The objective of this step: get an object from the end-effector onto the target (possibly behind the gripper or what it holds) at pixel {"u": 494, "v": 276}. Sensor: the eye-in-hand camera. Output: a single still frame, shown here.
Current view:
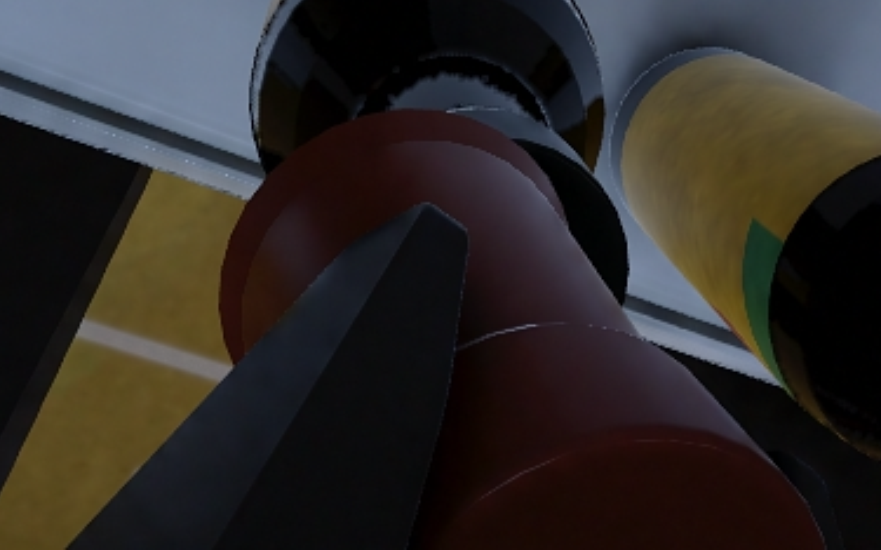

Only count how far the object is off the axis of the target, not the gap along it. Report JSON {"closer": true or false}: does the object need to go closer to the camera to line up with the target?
{"closer": false}

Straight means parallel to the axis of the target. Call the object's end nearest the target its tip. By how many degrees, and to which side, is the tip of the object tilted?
8° to the left

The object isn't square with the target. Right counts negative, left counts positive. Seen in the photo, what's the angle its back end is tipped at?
-8°

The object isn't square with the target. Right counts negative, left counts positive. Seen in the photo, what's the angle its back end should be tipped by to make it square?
8°

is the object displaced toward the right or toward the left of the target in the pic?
toward the left

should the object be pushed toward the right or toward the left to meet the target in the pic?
toward the right

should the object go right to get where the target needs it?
yes

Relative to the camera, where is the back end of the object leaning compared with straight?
Away from the camera
